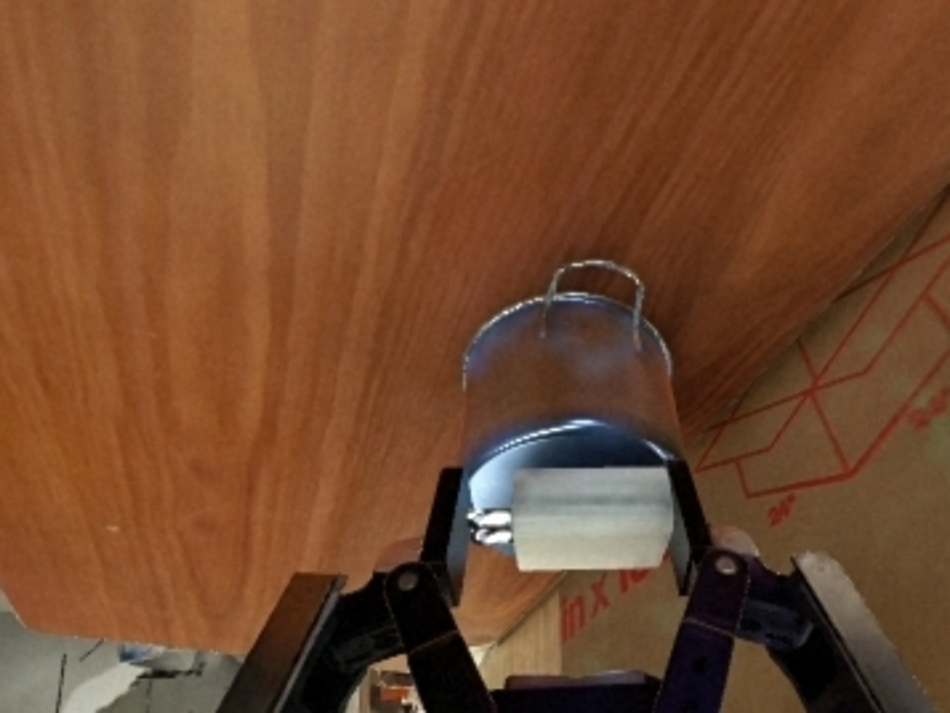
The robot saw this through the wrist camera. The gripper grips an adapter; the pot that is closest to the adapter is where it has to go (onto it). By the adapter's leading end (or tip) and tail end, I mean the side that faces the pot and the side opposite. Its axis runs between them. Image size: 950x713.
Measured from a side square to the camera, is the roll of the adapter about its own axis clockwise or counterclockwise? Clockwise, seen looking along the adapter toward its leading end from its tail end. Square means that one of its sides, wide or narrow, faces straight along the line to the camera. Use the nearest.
Clockwise
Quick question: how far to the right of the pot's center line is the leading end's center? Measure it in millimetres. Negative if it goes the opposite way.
5.0
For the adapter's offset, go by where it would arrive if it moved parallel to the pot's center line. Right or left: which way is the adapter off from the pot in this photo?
It's off to the right.
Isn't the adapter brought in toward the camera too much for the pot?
Yes
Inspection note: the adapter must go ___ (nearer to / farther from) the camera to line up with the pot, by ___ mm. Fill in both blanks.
Farther from, 18.7 mm
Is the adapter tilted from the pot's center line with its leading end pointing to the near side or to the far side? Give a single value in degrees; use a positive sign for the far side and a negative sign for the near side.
-6
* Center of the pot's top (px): [575, 509]
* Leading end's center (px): [588, 489]
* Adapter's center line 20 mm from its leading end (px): [591, 543]
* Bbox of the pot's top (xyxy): [458, 429, 688, 566]
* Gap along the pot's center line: 5.5 mm
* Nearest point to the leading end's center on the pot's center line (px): [576, 521]
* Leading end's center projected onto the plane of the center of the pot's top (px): [587, 477]
